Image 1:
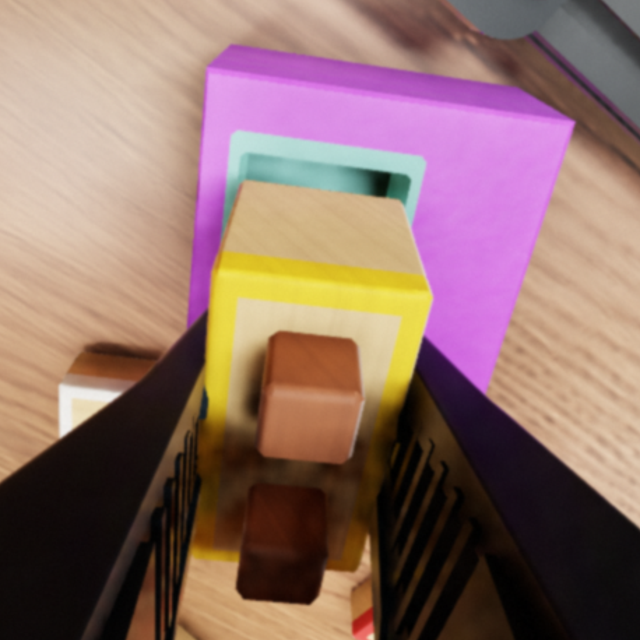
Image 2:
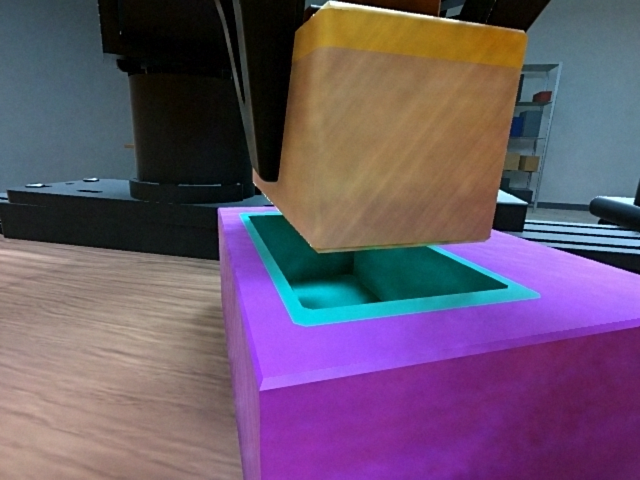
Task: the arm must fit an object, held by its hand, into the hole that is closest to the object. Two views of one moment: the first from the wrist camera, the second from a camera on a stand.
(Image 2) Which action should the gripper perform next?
Tilt the object's back end 2° farther from the camera, pivoting on its leading end. Then guide it straight in.

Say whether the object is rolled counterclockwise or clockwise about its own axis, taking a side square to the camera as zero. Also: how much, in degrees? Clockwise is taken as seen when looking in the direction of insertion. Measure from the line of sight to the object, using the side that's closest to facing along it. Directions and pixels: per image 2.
21° counterclockwise
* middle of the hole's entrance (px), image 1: (304, 301)
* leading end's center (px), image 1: (301, 320)
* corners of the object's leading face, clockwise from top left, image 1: (240, 176), (403, 197), (349, 435), (218, 421)
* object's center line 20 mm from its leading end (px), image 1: (298, 391)
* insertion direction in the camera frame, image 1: [-0.01, -0.37, 0.93]
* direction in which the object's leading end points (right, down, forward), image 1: [0.00, -0.40, 0.91]
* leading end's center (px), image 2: (339, 206)
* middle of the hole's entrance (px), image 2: (340, 240)
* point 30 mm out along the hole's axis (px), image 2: (346, 107)
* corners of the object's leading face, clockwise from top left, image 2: (252, 184), (350, 184), (494, 243), (313, 256)
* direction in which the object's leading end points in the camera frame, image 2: [-0.04, 0.95, 0.30]
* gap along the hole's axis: 8.3 mm
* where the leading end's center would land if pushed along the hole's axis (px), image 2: (337, 240)
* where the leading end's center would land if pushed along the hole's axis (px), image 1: (302, 299)

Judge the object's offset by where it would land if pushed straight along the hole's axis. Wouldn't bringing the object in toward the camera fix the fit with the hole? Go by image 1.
No

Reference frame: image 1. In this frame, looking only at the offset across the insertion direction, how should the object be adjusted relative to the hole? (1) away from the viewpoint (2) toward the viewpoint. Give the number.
1
